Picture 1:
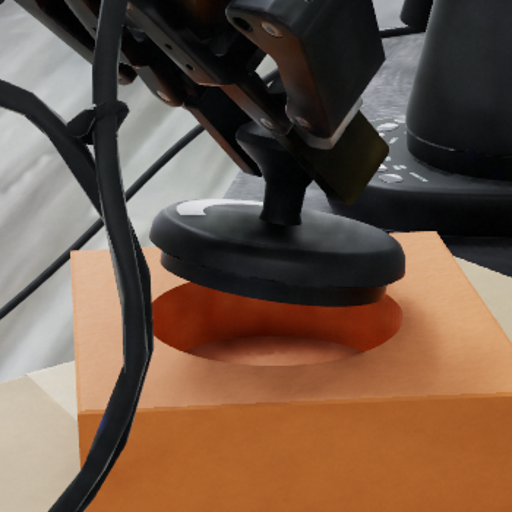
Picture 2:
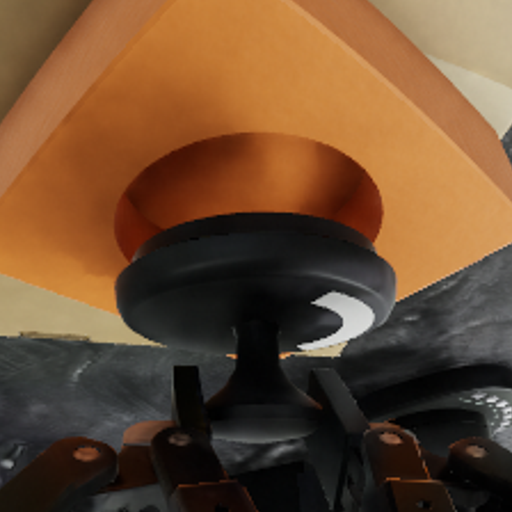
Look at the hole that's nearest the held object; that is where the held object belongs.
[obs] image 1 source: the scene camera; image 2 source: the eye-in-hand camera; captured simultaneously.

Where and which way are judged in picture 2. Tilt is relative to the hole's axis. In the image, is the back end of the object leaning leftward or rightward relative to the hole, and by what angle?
Leftward, 3°
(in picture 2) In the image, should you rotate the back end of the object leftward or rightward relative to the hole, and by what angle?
Rightward, 3°
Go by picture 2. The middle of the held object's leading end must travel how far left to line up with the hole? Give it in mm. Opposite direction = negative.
0.5
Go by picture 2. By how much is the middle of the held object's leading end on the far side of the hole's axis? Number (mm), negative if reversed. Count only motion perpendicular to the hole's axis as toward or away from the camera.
0.6
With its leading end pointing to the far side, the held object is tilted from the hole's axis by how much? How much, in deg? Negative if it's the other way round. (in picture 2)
-12
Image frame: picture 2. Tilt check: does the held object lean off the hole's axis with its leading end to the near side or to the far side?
Near side
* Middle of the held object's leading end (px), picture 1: [271, 275]
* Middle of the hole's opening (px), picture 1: [271, 314]
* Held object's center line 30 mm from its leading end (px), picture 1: [286, 179]
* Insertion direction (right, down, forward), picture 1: [0.09, 0.93, 0.34]
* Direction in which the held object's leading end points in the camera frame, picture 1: [-0.10, 0.97, 0.24]
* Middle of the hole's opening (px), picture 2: [249, 230]
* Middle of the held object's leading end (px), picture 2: [254, 267]
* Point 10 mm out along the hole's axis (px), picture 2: [252, 259]
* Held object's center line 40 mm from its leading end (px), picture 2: [259, 412]
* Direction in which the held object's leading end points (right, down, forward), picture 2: [0.01, -0.97, 0.23]
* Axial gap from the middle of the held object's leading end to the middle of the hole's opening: 12.4 mm
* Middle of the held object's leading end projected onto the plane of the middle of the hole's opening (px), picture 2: [251, 231]
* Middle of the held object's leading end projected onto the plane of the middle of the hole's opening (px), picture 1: [271, 313]
